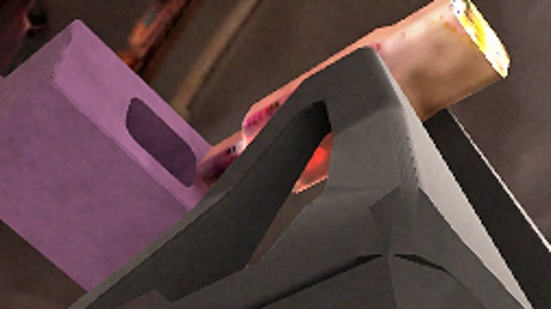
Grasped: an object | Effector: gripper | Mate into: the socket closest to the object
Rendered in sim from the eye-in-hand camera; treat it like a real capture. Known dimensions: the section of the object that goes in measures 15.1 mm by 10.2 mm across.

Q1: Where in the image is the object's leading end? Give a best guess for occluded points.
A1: (222,178)
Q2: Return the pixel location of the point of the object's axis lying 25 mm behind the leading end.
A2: (321,120)
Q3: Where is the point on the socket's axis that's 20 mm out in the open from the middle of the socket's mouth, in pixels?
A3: (242,80)
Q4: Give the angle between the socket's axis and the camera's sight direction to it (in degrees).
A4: 64
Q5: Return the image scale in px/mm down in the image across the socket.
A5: 5.4
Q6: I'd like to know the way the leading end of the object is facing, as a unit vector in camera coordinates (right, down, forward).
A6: [-0.74, 0.50, 0.45]
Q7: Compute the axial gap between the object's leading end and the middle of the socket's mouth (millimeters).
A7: 3
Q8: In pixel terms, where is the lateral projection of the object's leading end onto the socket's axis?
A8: (172,133)
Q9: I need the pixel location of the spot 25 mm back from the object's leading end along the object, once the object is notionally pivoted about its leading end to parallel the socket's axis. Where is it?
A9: (323,105)
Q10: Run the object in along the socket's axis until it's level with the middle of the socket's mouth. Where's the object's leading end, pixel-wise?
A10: (211,186)
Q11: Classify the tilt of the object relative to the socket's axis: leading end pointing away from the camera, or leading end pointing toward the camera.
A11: away
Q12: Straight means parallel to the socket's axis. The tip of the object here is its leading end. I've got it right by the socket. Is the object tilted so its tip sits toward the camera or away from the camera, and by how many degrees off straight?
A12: Tip away from the camera, 11°
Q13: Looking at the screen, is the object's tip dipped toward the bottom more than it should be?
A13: No
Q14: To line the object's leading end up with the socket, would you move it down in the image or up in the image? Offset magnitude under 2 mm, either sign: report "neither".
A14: up
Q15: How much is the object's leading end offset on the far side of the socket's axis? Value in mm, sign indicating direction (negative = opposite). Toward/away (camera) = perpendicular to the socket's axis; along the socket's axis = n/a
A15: 6
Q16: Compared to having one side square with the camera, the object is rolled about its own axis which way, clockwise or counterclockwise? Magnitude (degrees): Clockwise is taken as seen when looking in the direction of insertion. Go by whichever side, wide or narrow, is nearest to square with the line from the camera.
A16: 17° counterclockwise
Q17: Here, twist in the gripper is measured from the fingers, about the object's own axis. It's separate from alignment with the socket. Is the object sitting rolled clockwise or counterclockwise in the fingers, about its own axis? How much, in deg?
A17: 11° clockwise
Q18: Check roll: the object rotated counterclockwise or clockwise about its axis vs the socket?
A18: clockwise
